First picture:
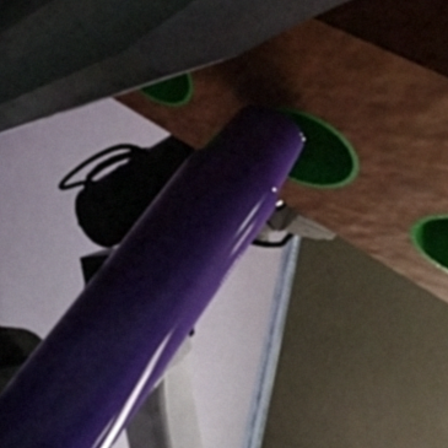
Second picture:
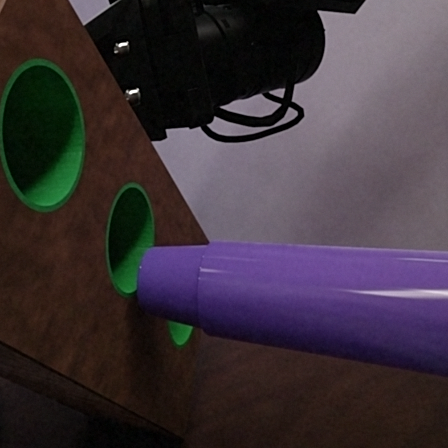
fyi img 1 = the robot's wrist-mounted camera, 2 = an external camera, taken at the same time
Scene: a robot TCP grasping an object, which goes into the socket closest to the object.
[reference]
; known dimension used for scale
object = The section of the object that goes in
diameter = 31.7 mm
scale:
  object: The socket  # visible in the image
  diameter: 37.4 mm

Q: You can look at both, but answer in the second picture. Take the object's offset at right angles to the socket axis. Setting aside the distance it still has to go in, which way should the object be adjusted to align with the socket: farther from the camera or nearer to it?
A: Nearer

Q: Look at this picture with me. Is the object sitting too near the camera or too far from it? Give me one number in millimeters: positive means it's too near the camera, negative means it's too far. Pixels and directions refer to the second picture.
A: -5.8 mm

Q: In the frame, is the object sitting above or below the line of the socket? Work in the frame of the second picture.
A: Below

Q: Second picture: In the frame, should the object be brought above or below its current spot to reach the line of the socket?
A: Above

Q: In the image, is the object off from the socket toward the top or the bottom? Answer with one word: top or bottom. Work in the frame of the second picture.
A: bottom
